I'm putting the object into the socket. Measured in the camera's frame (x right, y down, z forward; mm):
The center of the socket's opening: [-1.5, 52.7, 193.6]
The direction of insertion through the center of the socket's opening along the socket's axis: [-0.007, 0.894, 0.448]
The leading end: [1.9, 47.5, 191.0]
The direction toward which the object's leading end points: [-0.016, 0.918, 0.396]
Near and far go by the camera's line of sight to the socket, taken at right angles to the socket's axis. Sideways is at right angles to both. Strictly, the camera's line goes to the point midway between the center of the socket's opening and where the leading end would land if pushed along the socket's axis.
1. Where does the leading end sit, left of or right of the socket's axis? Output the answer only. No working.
right

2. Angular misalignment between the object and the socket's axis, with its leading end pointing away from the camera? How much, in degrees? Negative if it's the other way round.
-3

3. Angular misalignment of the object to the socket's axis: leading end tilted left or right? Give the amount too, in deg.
0 deg
